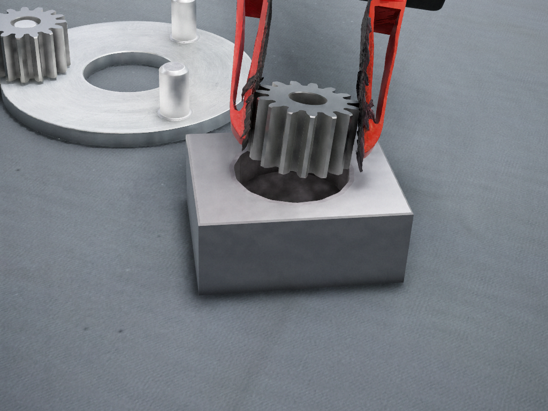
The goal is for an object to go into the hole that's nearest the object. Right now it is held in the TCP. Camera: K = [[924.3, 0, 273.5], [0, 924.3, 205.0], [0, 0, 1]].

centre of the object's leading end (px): (298, 157)
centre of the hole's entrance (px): (292, 170)
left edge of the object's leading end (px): (246, 150)
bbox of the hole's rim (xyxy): [234, 141, 349, 202]
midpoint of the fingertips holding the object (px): (300, 147)
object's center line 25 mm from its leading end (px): (307, 99)
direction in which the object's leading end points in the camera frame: [-0.13, 0.90, 0.42]
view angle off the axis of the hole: 58°
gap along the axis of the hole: 4.4 mm
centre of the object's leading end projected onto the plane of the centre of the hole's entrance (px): (298, 166)
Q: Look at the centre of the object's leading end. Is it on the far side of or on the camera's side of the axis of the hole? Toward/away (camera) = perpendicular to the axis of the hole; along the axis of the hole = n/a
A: far side
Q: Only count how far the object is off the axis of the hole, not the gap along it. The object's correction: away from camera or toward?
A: Toward the camera.
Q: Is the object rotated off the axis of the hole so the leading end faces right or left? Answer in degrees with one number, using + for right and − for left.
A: -5
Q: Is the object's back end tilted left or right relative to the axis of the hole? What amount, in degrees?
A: right, 5°
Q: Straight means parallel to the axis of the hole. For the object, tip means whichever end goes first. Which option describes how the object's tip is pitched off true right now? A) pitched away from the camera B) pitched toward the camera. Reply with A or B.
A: B
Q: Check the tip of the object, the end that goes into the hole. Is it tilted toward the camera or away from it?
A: Toward the camera
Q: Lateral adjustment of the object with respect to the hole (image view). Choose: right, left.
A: Left
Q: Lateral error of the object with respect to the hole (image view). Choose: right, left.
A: Right
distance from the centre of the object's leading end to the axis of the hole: 4.1 mm
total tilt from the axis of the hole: 10°
